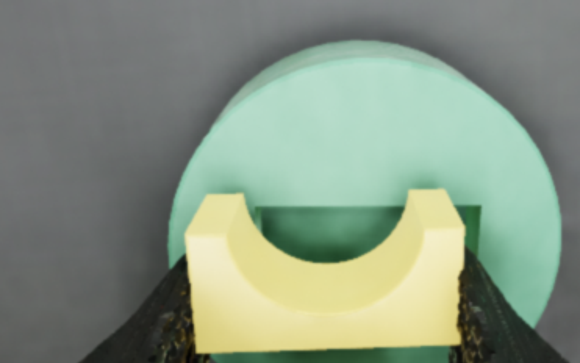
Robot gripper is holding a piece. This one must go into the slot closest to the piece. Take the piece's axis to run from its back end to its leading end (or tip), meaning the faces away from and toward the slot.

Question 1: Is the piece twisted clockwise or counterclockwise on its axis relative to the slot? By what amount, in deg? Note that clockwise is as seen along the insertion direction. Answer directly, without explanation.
counterclockwise, 1 degree

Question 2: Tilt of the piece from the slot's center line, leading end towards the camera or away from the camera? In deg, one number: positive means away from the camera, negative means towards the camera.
1

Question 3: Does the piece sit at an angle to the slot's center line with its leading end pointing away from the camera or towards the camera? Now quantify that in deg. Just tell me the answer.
away, 1 degree

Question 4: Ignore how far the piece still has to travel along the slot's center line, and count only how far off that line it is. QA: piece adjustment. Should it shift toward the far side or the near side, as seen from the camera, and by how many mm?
Far side, 9 mm

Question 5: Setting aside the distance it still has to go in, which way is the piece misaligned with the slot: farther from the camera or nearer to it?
Nearer

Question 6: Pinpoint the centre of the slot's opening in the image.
(368, 257)

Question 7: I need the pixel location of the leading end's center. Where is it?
(328, 243)

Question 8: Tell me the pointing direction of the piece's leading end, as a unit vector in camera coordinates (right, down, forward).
[-0.05, -0.30, 0.95]

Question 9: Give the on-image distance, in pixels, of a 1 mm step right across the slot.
3.7

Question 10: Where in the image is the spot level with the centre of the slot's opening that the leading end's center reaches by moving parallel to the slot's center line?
(327, 230)

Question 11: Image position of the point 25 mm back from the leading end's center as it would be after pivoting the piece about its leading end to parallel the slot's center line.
(329, 287)
